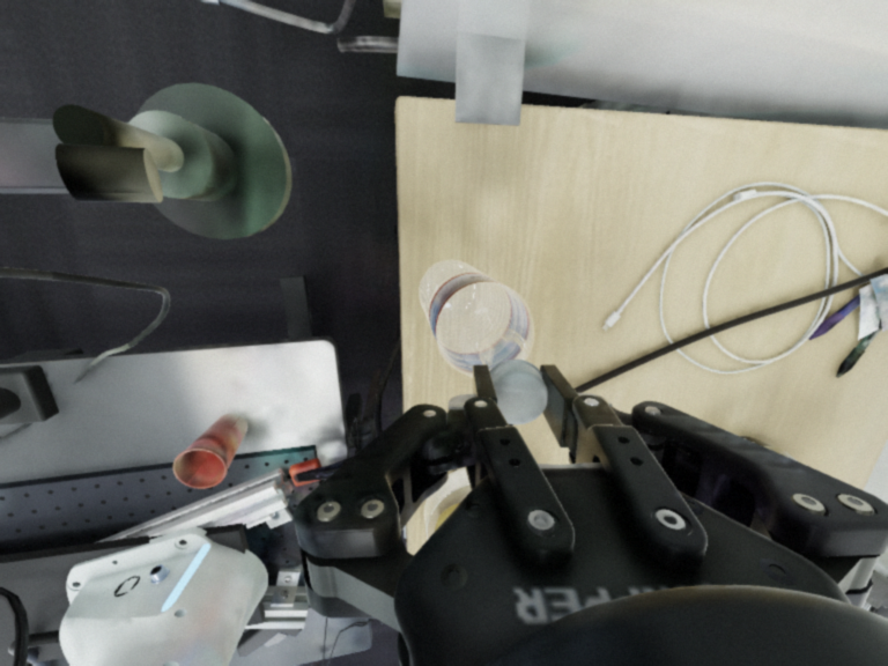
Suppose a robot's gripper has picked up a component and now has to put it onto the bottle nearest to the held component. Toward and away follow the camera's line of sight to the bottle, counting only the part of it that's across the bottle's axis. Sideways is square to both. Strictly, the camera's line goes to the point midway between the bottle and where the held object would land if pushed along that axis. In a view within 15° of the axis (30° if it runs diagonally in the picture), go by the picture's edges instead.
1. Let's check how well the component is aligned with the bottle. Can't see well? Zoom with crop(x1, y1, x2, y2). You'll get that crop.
crop(450, 300, 570, 420)
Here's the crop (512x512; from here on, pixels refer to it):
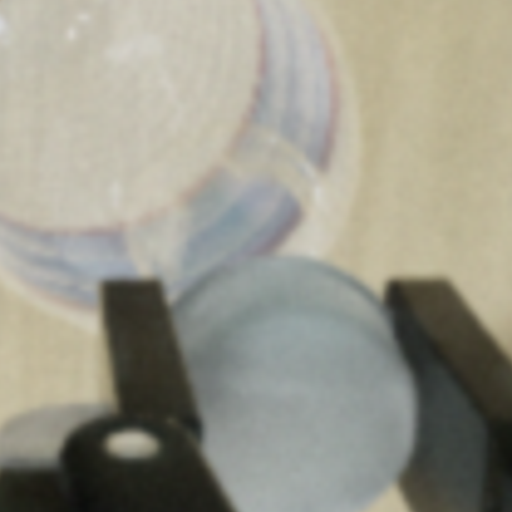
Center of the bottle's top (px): (254, 254)
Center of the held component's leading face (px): (272, 373)
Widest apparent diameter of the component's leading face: 262 px
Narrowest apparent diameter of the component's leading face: 232 px
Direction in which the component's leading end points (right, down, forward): [0.02, -0.30, 0.95]
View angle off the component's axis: 28°
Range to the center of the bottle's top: 18.6 cm
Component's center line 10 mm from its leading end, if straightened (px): (305, 416)
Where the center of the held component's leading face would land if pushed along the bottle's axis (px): (224, 310)
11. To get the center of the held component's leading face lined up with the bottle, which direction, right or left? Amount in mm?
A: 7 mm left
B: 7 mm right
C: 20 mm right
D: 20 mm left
B
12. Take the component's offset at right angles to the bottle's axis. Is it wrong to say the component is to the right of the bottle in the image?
Yes
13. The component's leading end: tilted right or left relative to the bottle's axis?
Right
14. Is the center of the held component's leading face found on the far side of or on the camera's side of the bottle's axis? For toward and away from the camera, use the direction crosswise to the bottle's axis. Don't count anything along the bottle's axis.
Far side
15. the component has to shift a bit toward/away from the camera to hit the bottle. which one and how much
toward, 4 mm
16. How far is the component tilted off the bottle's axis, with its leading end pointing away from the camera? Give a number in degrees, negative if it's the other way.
7
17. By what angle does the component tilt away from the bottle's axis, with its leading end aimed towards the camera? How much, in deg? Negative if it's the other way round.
-7
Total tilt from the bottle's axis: 10°
